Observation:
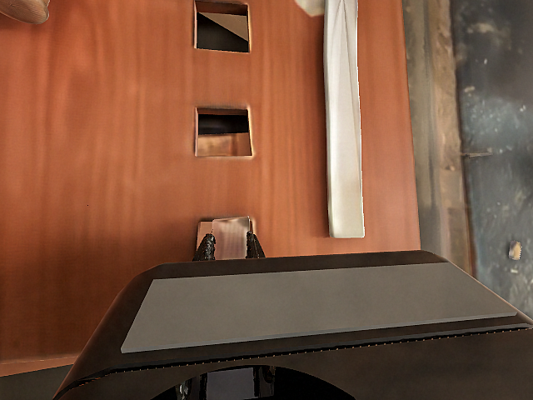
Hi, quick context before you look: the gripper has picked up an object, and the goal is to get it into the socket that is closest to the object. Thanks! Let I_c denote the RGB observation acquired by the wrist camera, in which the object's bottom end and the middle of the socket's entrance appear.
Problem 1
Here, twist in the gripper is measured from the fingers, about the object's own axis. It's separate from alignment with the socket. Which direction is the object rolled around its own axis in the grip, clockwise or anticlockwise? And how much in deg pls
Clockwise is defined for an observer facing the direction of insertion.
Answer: 1 deg anticlockwise

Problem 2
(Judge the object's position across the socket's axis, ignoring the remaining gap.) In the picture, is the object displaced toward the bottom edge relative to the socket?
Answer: No

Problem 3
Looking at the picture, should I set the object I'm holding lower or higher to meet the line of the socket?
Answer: lower

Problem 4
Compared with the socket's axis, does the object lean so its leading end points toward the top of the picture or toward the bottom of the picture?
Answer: Up
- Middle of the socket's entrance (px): x=225, y=245
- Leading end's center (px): x=230, y=244
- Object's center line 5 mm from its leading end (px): x=230, y=246
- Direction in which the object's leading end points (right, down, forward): [-0.13, -0.11, 0.99]
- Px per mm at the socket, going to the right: 1.7
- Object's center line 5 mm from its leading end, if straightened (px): x=230, y=245
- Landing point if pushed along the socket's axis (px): x=230, y=243
